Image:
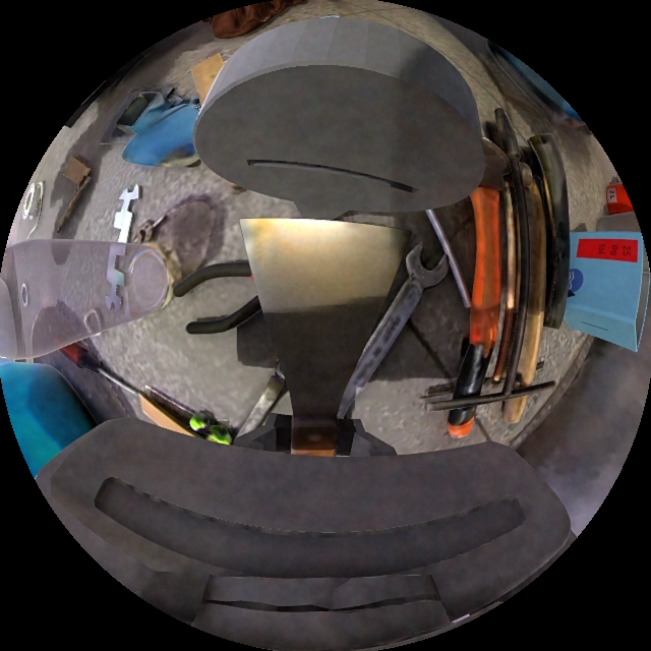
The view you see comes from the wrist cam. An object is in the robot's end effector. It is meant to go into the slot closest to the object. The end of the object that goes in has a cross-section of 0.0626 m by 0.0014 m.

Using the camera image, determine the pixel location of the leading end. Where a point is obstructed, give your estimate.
(329, 219)

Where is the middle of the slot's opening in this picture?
(335, 170)

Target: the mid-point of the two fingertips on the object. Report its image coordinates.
(314, 425)

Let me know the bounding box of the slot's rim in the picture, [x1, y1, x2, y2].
[246, 159, 419, 193]

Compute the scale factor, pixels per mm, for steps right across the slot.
2.7

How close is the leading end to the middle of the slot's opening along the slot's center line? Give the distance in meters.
0.0211 m

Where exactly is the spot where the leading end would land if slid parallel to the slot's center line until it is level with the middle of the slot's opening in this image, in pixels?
(336, 166)

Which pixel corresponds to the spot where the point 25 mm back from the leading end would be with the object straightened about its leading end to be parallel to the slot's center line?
(320, 290)

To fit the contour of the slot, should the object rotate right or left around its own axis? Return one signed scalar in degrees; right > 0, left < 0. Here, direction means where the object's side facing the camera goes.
0

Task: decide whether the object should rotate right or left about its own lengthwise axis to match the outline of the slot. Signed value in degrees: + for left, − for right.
0

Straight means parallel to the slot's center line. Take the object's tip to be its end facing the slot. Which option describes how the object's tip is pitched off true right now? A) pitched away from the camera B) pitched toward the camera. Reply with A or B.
B

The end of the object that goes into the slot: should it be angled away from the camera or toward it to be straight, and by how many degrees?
Away from the camera, 13°

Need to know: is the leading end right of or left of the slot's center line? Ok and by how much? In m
0.0001 m right

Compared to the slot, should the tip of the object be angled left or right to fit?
Right.

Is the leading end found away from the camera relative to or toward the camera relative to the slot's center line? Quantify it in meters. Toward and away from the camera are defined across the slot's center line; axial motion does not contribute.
0.0037 m toward

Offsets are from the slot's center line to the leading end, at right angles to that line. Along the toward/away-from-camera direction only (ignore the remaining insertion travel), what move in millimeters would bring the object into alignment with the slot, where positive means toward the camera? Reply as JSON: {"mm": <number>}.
{"mm": -3.7}
